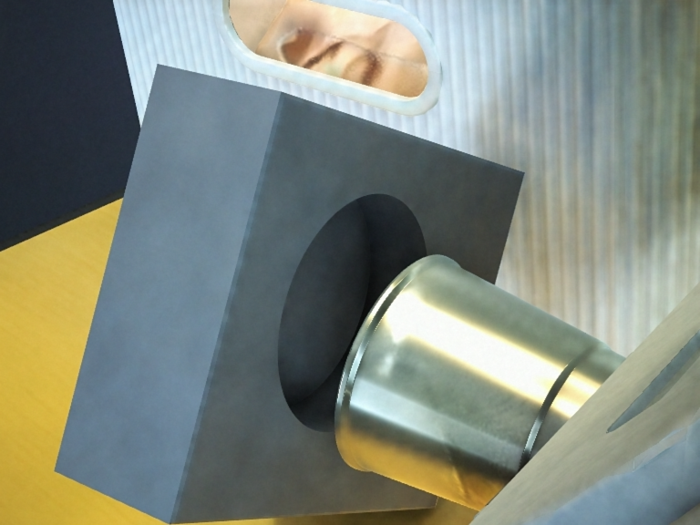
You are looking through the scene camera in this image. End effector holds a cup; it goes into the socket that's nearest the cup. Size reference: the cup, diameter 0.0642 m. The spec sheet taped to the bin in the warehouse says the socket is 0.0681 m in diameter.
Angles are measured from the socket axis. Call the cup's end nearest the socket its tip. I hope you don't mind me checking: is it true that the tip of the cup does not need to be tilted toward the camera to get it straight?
Yes
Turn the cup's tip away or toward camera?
away
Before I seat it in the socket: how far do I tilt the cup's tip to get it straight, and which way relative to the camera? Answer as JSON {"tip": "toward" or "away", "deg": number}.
{"tip": "away", "deg": 6}
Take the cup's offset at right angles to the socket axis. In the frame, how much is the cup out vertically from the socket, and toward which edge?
8.9 mm, toward the bottom edge
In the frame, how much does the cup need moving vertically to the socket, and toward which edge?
8.9 mm, toward the top edge
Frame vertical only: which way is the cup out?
Toward the bottom
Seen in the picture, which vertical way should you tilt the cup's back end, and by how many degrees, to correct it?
Up, 5°
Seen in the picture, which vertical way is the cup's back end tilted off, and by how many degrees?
Down, 5°
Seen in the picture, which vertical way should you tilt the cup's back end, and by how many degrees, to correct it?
Up, 5°
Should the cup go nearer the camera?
Yes
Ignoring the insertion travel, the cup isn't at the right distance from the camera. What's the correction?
Bring it closer to the camera.
